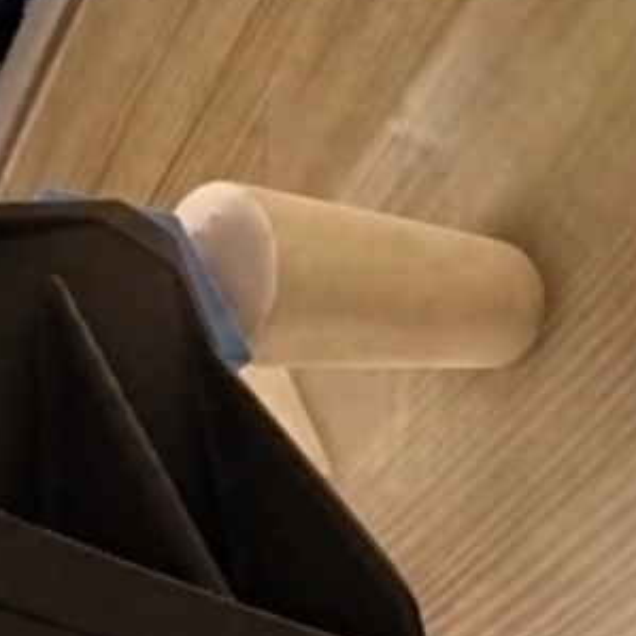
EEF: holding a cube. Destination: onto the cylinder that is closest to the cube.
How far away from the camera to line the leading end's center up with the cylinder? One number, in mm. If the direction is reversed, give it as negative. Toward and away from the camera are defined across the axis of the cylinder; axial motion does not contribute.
-4

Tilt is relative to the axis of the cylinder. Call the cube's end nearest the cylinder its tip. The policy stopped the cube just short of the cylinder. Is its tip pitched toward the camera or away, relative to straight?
Its tip is pitched away from the camera.

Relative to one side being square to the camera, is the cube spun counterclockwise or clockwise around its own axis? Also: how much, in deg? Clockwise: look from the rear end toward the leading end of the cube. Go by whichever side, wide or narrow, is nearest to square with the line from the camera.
34° counterclockwise

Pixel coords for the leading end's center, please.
(149, 335)

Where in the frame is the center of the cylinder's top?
(207, 273)

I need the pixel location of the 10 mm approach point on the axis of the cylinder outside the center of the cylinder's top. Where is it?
(158, 268)

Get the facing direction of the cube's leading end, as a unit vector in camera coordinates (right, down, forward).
[0.61, 0.01, 0.79]

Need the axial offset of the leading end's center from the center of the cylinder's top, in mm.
8

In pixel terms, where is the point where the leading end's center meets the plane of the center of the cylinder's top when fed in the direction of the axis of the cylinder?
(186, 336)

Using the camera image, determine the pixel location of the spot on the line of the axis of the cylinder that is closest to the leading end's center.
(170, 269)
